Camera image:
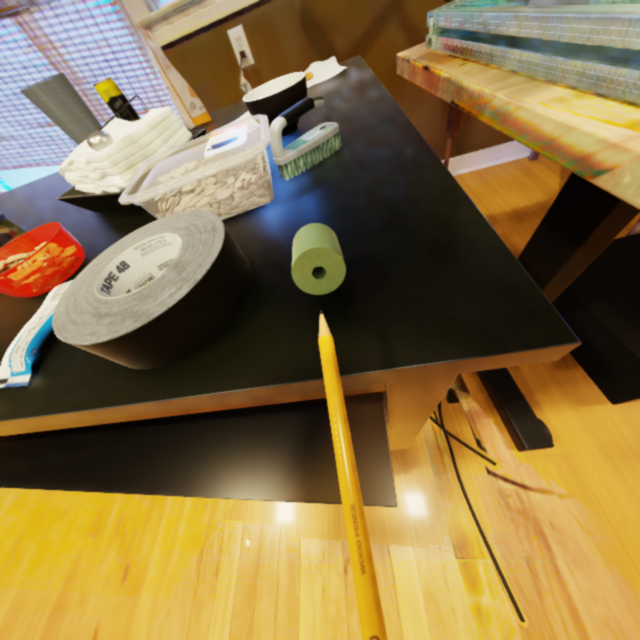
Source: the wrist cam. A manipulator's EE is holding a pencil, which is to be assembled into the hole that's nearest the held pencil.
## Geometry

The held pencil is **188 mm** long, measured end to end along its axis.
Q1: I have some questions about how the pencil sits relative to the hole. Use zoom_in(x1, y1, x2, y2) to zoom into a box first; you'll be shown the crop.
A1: zoom_in(250, 260, 400, 410)
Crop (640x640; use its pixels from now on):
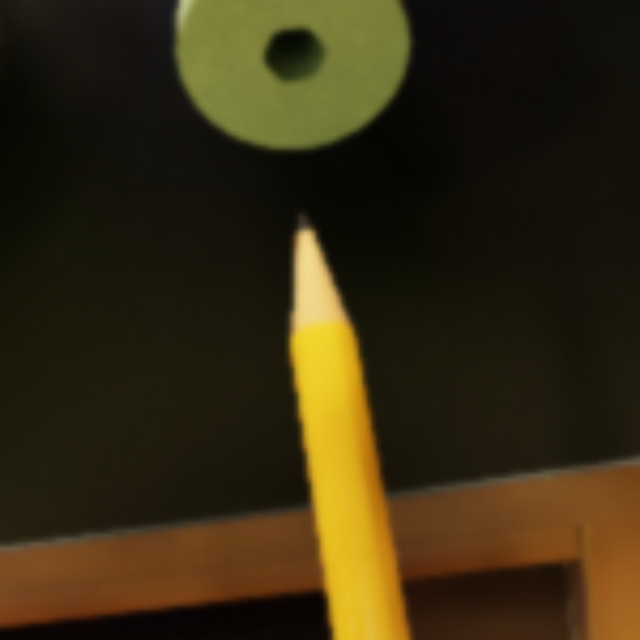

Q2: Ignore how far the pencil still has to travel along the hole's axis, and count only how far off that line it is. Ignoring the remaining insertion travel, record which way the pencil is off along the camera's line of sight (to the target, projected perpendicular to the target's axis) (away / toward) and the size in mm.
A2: Away, 3.9 mm

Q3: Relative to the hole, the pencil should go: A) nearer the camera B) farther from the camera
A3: A

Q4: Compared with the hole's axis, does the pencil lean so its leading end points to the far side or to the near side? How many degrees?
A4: 20° to the near side

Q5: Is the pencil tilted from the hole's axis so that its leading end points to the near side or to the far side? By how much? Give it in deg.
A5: 20° to the near side

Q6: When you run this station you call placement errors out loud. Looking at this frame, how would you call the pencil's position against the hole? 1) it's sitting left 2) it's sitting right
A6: 1

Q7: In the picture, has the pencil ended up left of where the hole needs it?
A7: Yes

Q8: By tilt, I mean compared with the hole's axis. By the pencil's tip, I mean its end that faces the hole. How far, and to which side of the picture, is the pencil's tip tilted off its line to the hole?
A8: 2° to the left

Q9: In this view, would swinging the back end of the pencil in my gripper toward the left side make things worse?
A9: No

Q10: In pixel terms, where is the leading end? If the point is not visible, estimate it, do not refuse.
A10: (302, 213)

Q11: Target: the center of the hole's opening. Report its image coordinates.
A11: (294, 55)

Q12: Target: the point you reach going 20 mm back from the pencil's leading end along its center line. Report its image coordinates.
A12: (325, 358)

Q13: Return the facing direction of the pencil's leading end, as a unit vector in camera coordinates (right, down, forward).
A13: [-0.14, -0.88, 0.46]

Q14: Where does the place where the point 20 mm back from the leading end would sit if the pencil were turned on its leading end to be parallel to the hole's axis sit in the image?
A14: (314, 326)

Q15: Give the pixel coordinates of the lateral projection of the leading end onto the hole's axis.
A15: (312, 188)

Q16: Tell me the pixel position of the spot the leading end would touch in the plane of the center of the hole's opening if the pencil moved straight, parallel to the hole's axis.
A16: (286, 78)
